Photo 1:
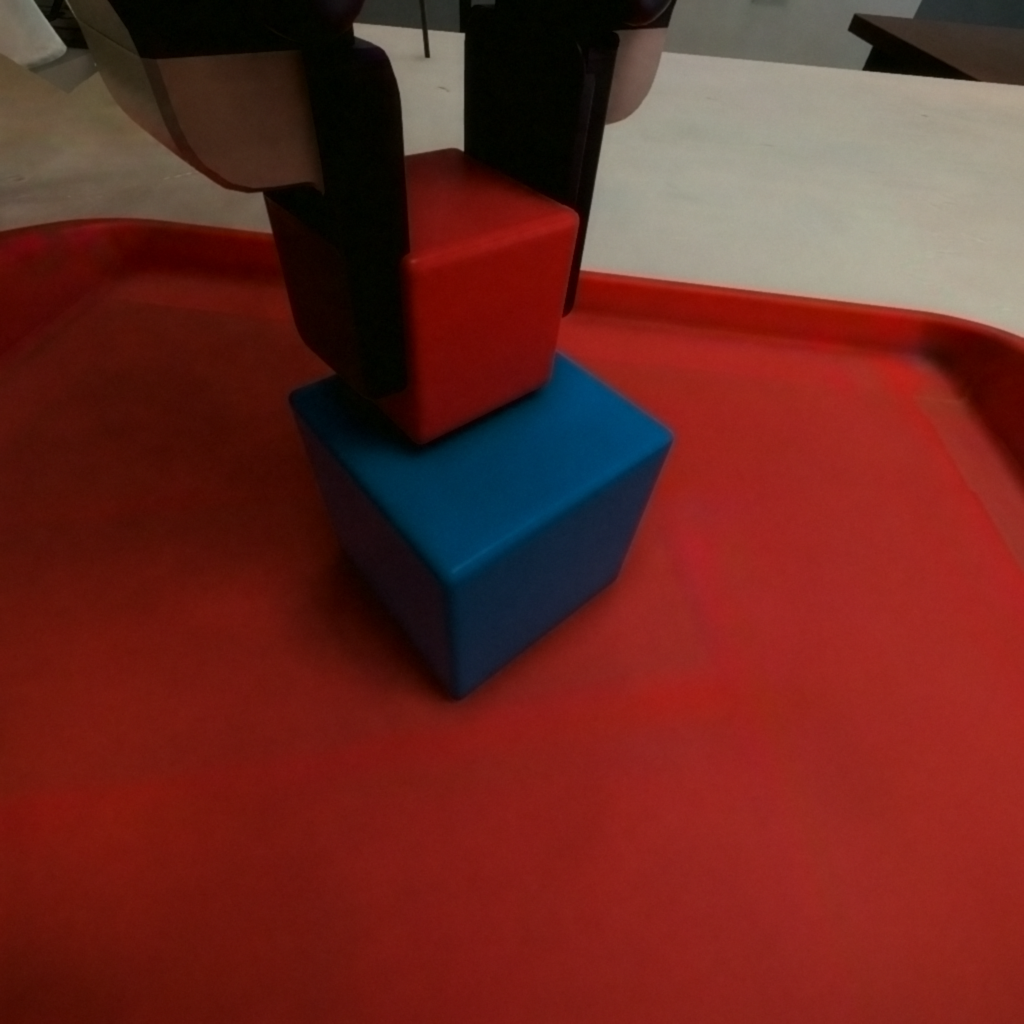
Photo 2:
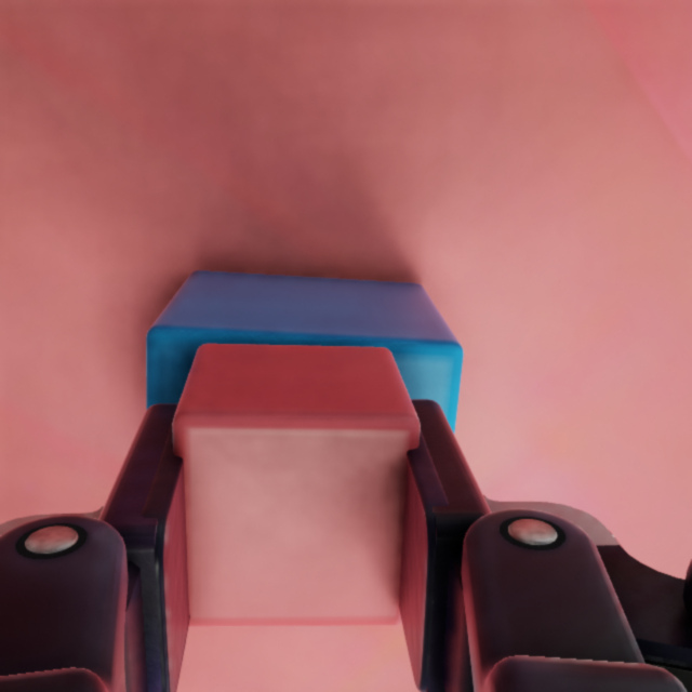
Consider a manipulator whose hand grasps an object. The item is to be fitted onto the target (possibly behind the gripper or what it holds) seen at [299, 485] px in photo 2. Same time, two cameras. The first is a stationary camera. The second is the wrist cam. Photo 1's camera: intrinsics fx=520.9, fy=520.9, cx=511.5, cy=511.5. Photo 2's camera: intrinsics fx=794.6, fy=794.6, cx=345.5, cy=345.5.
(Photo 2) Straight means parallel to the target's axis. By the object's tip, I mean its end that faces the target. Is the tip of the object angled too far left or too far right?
Too far left
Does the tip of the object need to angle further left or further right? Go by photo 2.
Further right
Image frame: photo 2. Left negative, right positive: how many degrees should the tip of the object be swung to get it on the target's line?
2°
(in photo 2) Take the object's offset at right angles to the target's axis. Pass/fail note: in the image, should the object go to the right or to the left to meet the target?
To the right
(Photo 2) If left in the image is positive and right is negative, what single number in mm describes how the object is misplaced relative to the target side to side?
+1.3 mm
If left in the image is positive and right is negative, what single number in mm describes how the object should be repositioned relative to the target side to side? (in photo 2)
-1.3 mm
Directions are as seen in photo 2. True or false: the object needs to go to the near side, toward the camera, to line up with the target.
False
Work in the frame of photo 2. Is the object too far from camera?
No
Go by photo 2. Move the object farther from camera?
Yes
